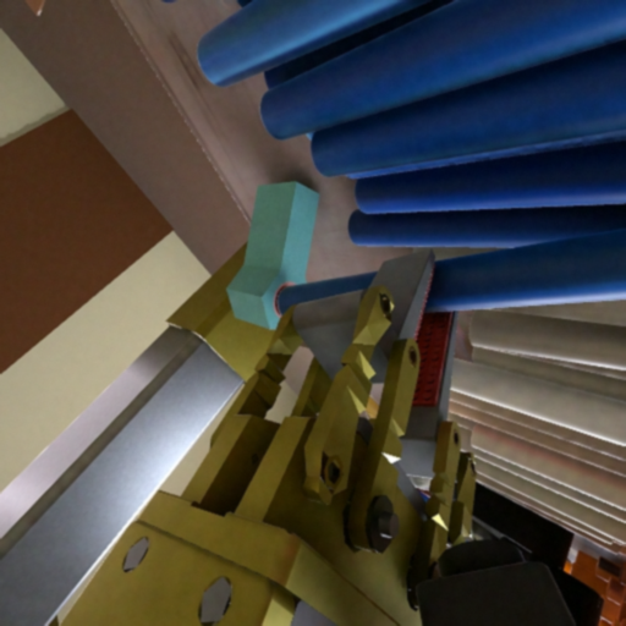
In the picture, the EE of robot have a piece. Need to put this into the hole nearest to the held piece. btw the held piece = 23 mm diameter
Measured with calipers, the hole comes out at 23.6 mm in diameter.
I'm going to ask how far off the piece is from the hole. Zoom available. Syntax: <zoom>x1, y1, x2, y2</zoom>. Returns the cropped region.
<zoom>230, 240, 360, 370</zoom>
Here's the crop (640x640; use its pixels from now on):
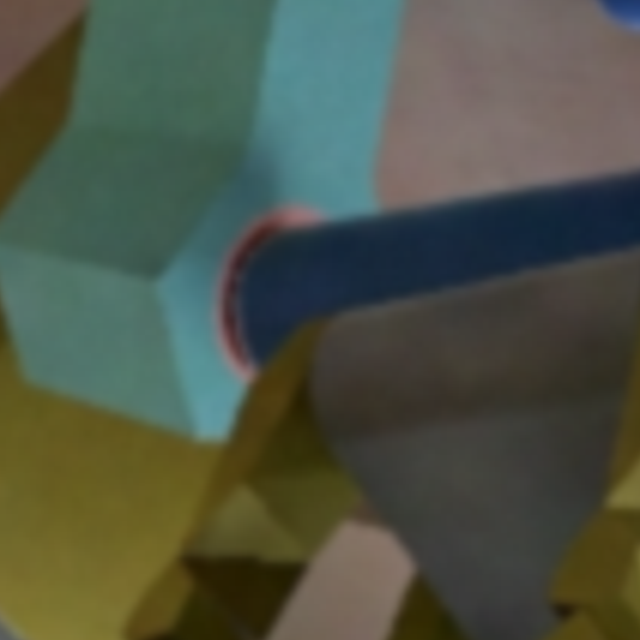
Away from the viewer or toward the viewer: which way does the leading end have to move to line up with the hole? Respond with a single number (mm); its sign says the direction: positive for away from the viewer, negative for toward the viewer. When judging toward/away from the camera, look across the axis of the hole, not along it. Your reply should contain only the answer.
7.3
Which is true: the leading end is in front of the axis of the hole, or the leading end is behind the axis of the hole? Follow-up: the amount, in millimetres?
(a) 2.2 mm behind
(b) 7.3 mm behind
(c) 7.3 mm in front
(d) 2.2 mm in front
c
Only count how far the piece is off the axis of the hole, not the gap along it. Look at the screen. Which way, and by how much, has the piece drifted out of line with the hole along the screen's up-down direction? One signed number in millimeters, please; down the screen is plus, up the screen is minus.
+1.7 mm
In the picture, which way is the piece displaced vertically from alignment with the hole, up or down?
Down
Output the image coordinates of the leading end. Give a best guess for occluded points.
(296, 313)
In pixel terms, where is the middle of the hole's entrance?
(287, 299)
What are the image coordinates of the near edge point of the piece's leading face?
(229, 300)
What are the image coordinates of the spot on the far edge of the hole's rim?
(345, 312)
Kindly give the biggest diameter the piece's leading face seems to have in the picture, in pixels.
171
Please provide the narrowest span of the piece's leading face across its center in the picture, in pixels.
127
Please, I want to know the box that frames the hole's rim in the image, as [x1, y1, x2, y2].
[223, 216, 348, 381]
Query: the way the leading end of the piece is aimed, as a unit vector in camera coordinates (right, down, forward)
[-0.72, 0.06, 0.69]
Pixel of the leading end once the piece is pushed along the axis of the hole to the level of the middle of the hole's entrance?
(247, 302)
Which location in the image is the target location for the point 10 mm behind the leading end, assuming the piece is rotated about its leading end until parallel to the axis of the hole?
(349, 326)
